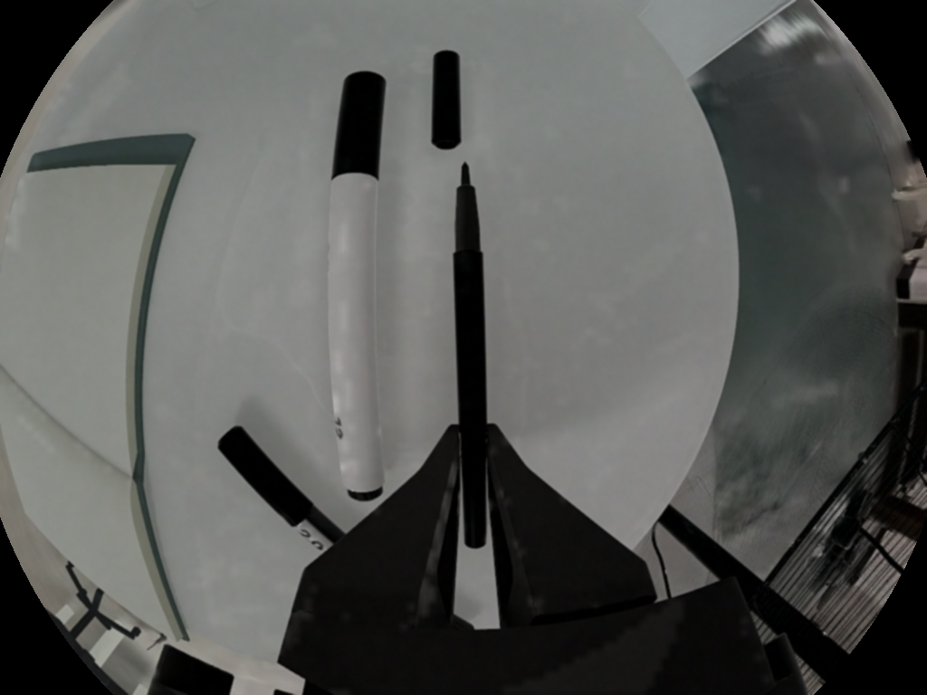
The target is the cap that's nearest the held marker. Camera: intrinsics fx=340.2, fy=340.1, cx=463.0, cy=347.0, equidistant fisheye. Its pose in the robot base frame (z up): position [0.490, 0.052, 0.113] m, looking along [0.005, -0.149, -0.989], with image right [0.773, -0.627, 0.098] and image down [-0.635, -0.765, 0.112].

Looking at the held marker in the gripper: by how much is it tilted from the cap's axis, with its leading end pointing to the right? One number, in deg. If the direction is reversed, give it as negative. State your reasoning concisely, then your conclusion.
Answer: Leading end at (464, 161)
50 mm back along its center line: (469, 310)
If it were straight, that would be at (467, 310)
The difference has a component of 2.5 px to the right
At about 3.18 px/mm, that's 2.5 / 3.18 = 0.8 mm
Its tail end leans asin(0.8 / 50) = 1° that way, so its leading end points to the left
Final answer: -1
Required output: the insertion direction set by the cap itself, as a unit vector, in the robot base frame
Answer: [0.62, 0.79, 0.00]
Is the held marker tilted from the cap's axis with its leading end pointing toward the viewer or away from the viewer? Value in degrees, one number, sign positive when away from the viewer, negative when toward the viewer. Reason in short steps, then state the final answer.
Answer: If it were straight, the held marker would be seen about 65° from end-on
It's seen about 66° from end-on
Its tail end leans 66 - 65 = 1° away from the viewer, so its leading end points toward the viewer
Final answer: -1
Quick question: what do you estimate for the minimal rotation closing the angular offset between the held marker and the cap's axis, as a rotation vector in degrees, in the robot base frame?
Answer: [0, 0, -1]
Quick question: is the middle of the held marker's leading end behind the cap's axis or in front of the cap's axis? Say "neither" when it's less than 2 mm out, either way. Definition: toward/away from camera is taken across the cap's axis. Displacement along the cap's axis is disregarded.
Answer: neither
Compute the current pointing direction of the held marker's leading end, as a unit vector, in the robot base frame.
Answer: [0.61, 0.80, 0.01]
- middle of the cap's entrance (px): (446, 145)
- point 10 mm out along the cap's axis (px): (446, 170)
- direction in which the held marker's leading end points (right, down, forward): [-0.03, -0.99, -0.12]
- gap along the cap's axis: 6.9 mm
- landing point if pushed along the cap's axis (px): (464, 143)
